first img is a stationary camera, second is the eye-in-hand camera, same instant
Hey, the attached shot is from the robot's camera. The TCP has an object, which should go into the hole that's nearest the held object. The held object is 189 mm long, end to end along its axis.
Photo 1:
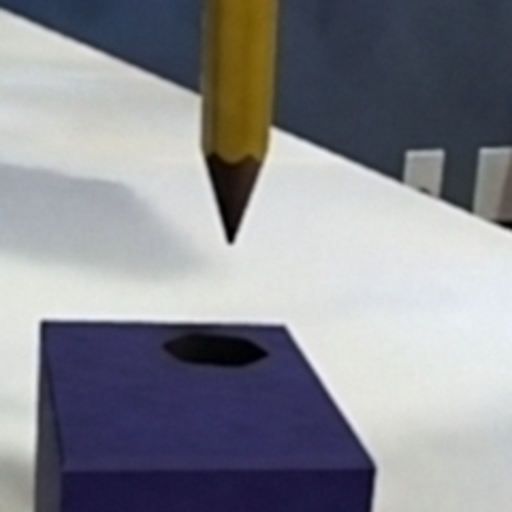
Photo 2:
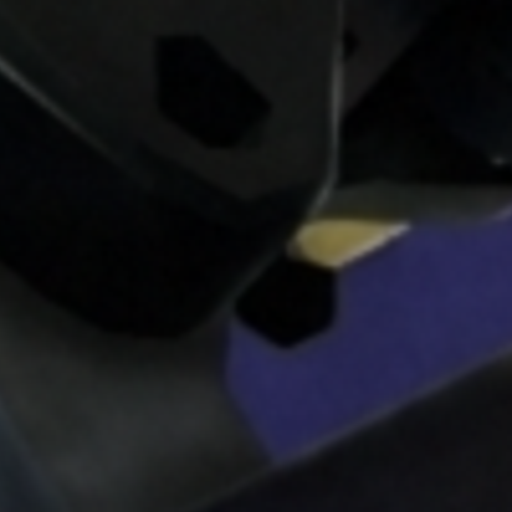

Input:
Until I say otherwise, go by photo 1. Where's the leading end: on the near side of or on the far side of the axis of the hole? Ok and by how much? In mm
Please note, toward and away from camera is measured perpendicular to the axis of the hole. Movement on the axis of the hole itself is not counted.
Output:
3.9 mm to the far side
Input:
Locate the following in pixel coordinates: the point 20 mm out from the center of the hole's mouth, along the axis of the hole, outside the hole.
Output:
[226, 186]
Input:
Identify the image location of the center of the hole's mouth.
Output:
[215, 349]
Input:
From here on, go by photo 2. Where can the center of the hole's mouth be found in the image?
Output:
[285, 291]
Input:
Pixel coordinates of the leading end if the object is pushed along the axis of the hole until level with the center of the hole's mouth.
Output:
[251, 281]
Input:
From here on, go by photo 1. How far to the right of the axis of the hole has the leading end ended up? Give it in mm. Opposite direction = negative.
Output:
+0.9
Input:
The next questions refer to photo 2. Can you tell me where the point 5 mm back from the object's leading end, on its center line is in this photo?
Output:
[307, 242]
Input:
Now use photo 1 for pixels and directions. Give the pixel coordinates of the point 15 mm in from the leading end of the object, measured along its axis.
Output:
[235, 120]
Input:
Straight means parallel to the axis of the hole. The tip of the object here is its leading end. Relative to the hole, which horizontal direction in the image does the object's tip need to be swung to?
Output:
Left
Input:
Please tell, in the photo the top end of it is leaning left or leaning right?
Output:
left
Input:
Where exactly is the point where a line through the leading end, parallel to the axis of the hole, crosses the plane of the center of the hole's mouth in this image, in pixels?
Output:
[223, 340]
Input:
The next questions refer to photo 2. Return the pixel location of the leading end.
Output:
[289, 253]
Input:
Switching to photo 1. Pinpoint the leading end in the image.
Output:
[230, 244]
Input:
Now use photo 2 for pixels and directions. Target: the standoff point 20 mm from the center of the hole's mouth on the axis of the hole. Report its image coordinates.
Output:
[351, 244]
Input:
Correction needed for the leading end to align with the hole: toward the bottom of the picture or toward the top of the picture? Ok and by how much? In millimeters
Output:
0.6 mm down
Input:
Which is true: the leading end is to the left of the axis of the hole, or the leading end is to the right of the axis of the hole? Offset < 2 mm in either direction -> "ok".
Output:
left
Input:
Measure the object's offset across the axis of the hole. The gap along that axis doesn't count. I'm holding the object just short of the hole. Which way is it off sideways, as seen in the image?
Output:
Left.
